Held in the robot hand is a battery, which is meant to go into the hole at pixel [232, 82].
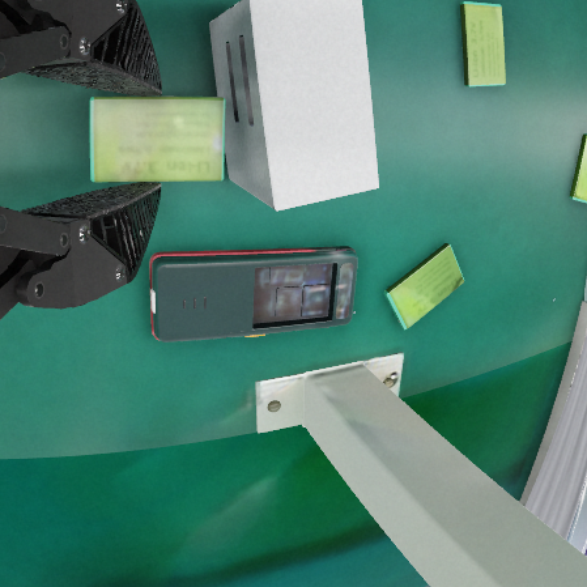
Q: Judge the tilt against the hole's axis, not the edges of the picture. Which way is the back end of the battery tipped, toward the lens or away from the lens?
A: Away from the lens

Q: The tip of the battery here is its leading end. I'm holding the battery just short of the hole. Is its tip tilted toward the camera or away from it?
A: Toward the camera.

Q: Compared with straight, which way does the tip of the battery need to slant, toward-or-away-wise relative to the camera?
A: Away from the camera

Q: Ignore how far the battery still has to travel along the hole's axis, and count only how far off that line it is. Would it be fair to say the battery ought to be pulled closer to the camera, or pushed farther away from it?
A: pushed

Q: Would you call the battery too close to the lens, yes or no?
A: Yes

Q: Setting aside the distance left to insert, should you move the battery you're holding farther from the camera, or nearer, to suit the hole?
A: Farther

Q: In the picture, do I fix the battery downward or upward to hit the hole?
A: Fix it upward in the picture.

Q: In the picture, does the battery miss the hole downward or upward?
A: It misses downward in the picture.

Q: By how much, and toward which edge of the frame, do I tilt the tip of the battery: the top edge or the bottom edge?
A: 10° toward the top edge
